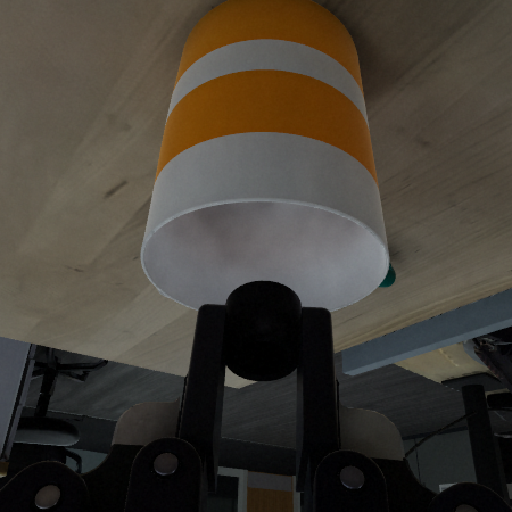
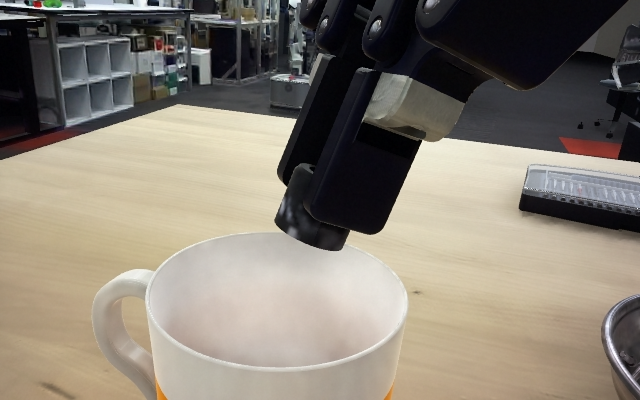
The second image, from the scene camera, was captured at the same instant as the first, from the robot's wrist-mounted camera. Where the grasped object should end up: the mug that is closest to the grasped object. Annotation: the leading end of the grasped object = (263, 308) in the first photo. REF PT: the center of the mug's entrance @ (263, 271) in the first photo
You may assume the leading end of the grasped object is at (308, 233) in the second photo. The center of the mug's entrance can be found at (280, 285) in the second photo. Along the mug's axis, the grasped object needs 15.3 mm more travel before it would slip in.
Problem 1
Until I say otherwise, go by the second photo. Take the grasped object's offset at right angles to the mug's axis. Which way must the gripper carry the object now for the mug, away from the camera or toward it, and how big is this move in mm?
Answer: Toward the camera, 3 mm.

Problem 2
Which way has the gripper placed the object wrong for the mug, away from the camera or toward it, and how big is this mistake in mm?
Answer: Away from the camera, 3 mm.

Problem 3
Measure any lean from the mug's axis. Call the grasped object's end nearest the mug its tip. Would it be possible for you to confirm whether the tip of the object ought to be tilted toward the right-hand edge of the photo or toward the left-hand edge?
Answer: It ought to be tilted toward the right-hand edge.

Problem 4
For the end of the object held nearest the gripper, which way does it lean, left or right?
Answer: right

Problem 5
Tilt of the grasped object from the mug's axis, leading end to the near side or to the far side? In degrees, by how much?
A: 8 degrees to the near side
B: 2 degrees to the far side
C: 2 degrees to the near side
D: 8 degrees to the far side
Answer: A

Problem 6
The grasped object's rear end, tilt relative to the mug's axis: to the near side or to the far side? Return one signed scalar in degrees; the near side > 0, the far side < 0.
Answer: -8

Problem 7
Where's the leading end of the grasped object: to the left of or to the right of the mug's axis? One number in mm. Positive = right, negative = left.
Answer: +7

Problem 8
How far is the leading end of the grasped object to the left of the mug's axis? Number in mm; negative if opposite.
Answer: -7
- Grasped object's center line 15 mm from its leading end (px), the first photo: (262, 352)
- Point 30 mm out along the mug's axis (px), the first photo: (262, 370)
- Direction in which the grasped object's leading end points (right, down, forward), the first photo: [0.04, -0.67, 0.74]
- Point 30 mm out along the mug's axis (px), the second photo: (284, 184)
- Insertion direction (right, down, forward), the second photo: [-0.07, 0.93, 0.36]
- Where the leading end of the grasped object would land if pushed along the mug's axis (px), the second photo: (305, 281)
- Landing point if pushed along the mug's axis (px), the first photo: (264, 258)
